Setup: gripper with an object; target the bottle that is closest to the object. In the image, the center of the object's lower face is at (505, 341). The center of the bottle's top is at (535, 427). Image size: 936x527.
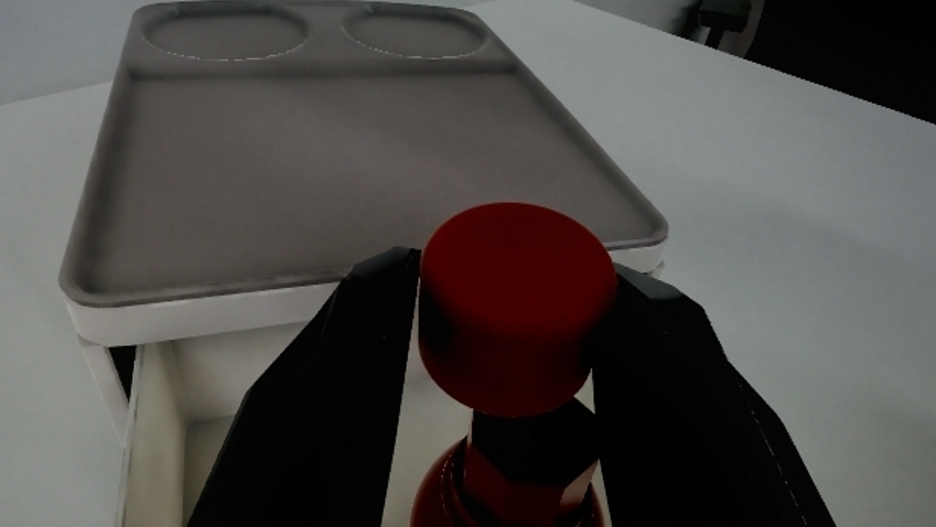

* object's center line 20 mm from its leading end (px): (521, 258)
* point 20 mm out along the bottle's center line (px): (556, 353)
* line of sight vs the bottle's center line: 38 deg
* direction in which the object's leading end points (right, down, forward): [-0.08, 0.72, 0.69]
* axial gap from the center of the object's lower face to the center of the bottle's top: 17 mm
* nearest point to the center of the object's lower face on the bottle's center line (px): (552, 366)
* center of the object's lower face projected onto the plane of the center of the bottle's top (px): (493, 402)
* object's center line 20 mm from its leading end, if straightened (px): (524, 250)
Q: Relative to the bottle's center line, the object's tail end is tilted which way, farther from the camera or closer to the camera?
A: closer
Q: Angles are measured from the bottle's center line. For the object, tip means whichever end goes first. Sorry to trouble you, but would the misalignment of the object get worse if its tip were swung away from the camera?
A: Yes
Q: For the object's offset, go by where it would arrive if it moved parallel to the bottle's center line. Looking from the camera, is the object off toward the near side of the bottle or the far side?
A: Far side
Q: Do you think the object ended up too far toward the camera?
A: No
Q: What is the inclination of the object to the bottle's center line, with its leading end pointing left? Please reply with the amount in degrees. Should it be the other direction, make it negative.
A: 0
